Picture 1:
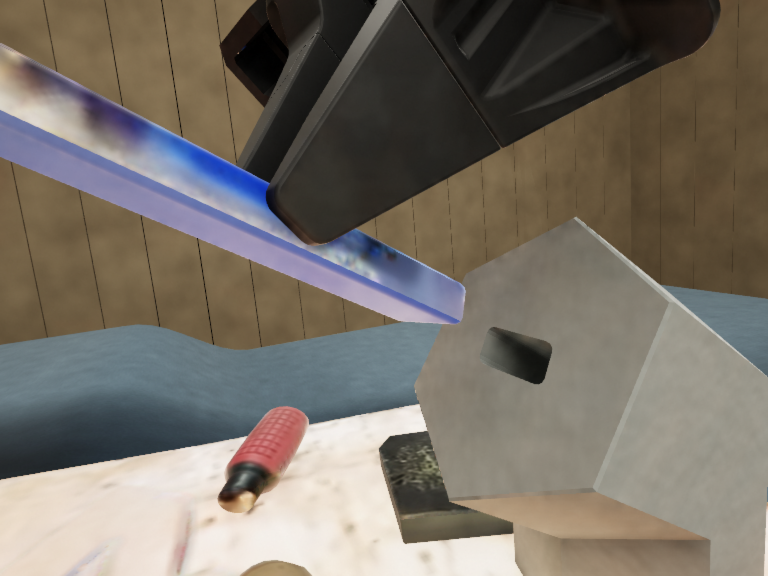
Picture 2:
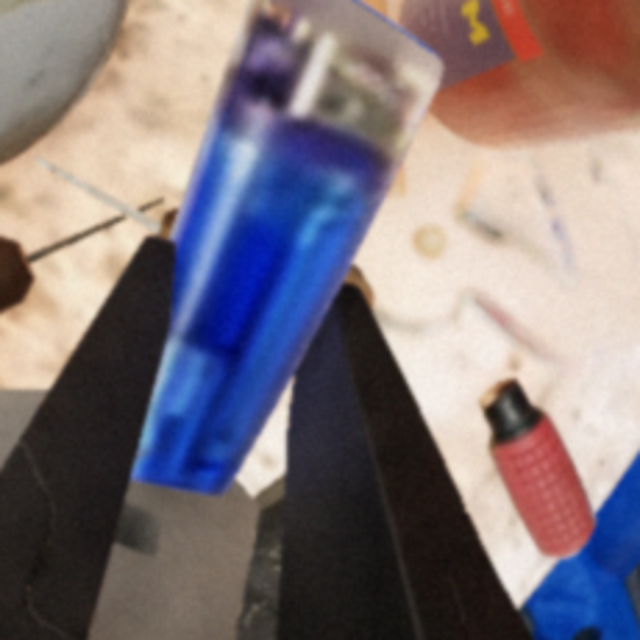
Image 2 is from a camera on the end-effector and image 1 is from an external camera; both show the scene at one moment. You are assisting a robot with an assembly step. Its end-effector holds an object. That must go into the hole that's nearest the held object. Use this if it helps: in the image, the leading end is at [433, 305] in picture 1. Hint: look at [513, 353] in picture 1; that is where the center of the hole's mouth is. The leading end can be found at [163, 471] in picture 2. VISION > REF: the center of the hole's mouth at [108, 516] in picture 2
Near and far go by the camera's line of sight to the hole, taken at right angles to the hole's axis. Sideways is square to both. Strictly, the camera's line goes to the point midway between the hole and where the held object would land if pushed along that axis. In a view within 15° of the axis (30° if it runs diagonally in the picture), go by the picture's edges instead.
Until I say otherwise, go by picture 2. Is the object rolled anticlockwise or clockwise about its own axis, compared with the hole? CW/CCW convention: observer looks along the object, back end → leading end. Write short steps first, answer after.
Across its leading end, its midline runs from [102, 459] to [222, 482]
Matched to the hole, that would run from [104, 450] to [221, 491]
So it's rolled about 11° anticlockwise
Answer: anticlockwise
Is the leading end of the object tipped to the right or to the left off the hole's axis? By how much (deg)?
8 degrees right
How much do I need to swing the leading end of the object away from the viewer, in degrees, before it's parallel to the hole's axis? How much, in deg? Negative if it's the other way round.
3
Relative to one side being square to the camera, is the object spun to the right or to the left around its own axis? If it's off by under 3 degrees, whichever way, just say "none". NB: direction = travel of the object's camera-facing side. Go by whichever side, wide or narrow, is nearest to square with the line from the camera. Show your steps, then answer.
Across its leading end, its midline runs from [102, 459] to [222, 482]
Square to the camera, that would run from [106, 446] to [220, 495]
So it's rolled about 16° to the right
Answer: right
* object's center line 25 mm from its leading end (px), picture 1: [338, 261]
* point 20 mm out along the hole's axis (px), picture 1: [449, 317]
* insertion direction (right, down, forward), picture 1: [0.78, 0.43, 0.45]
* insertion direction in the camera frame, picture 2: [-0.38, 0.74, 0.56]
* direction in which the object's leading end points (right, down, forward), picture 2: [-0.29, 0.82, 0.49]
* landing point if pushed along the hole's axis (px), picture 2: [121, 527]
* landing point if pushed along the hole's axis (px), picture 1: [505, 346]
